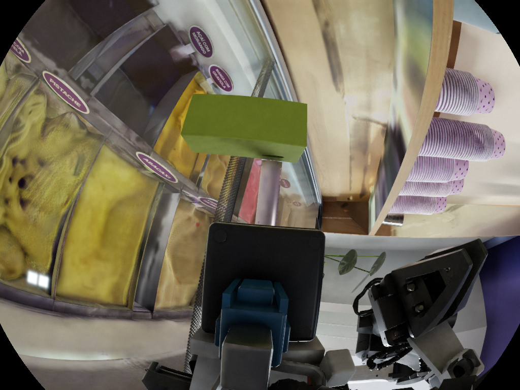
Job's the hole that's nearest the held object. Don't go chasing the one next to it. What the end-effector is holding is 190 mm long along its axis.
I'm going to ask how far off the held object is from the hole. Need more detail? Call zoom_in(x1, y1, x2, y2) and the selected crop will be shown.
zoom_in(220, 150, 320, 250)
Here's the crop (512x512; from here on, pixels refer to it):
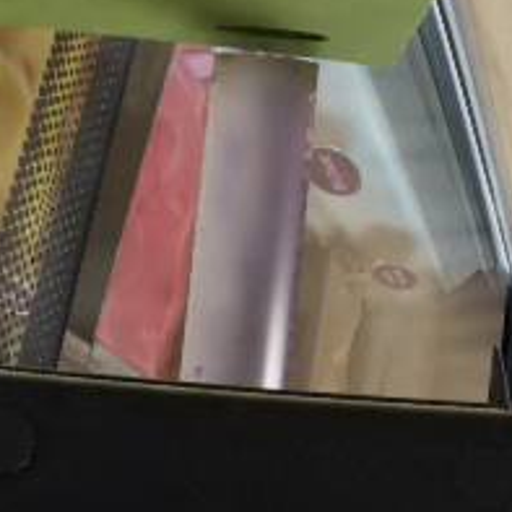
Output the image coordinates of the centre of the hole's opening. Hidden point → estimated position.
(272, 33)
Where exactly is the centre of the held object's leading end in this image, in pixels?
(266, 58)
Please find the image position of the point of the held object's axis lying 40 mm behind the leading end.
(241, 316)
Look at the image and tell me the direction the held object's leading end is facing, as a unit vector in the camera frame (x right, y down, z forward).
[0.10, -0.99, 0.10]
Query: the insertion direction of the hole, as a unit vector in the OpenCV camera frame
[0.11, -0.98, 0.19]
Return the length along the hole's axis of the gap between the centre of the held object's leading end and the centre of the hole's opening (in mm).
2.3 mm
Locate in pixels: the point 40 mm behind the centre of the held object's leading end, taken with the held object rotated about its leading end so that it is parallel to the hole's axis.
(241, 314)
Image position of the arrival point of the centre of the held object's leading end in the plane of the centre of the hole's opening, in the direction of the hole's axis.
(268, 44)
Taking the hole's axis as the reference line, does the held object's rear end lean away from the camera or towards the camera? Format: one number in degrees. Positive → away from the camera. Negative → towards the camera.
5
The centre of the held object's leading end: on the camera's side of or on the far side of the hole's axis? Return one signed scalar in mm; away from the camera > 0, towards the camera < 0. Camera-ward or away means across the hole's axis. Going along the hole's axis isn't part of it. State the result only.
5.0
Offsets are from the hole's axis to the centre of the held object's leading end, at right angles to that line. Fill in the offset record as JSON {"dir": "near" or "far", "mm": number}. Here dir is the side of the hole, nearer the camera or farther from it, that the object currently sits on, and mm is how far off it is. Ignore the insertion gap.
{"dir": "far", "mm": 5.0}
